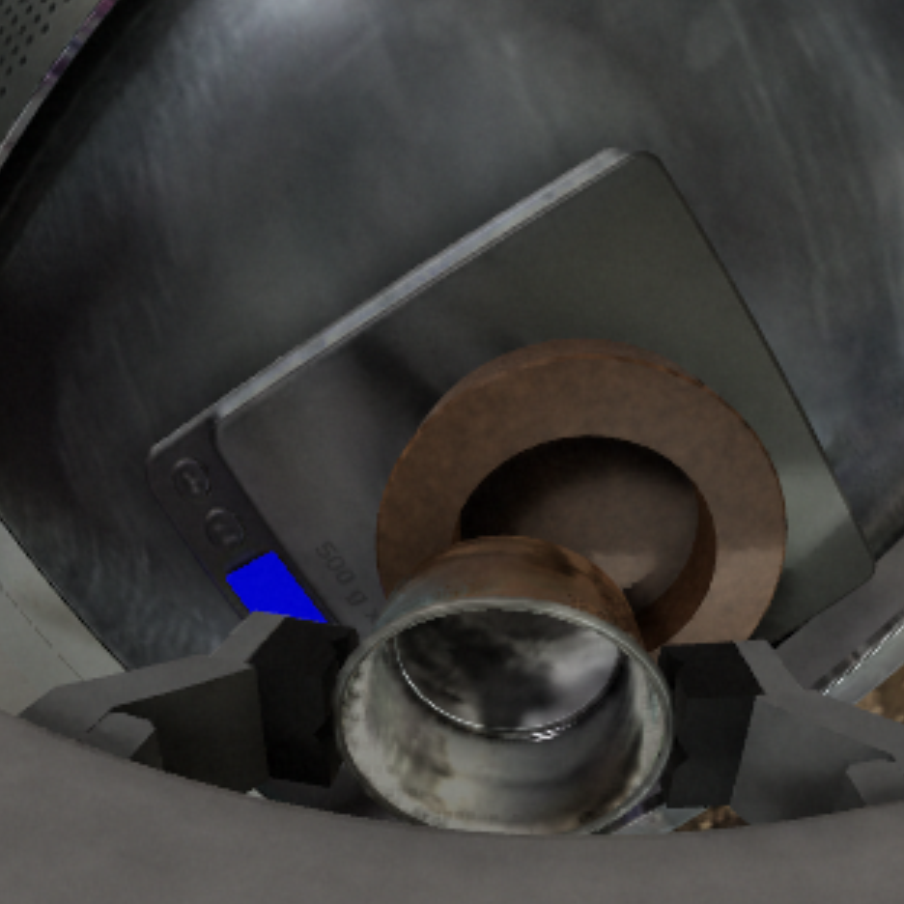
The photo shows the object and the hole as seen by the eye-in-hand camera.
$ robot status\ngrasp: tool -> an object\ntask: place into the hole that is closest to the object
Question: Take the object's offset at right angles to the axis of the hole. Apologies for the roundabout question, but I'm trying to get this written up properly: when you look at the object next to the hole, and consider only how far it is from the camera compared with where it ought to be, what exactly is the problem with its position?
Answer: It's too far from the camera
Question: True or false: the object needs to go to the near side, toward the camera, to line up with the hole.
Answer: True
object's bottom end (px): (507, 644)
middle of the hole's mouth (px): (584, 563)
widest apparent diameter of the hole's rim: 267 px
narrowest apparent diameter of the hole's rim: 233 px
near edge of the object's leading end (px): (503, 531)
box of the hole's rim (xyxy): [450, 436, 716, 670]
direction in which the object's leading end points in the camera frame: [0.02, -0.07, 1.00]
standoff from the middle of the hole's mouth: 8 mm
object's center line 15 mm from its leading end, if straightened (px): (502, 704)
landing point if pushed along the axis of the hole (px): (510, 616)
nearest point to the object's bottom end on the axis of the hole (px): (588, 589)
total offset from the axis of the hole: 16 mm
